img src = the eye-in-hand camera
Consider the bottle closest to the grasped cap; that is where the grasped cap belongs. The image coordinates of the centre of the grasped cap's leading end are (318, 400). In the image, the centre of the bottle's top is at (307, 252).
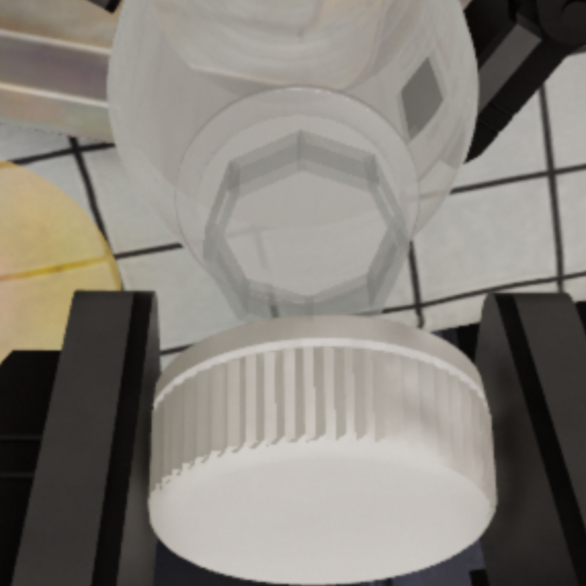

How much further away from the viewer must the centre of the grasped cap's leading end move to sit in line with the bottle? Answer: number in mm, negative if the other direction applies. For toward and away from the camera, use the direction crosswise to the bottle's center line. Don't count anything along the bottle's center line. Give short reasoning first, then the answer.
Leading end at (318, 400), bottle at (307, 252)
Gap along the axis ≈ 39.1 mm
Pushed straight on, it lands at (307, 203)
Its miss has a component of 49.5 px toward the viewer
Scale that way ≈ 7.61 px/mm
Offset = 49.5 / 7.61 = 6.5 mm
Answer: 6.5
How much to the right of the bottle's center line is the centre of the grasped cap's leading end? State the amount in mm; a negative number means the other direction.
0.4
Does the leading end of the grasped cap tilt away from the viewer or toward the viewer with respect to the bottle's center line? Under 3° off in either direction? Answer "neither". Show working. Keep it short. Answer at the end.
Leading end at (318, 400)
10 mm back along its center line: (321, 504)
If it were straight, that would be at (322, 470)
The difference has a component of 41.3 px away from the viewer
At about 9.39 px/mm, that's 41.3 / 9.39 = 4.4 mm
Its back end leans asin(4.4 / 10) = 26° that way, so its leading end points toward the viewer
Answer: toward
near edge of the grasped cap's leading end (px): (311, 311)
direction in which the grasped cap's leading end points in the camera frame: [-0.02, -0.84, 0.54]
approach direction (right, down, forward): [-0.03, -0.51, 0.86]
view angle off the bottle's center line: 29°
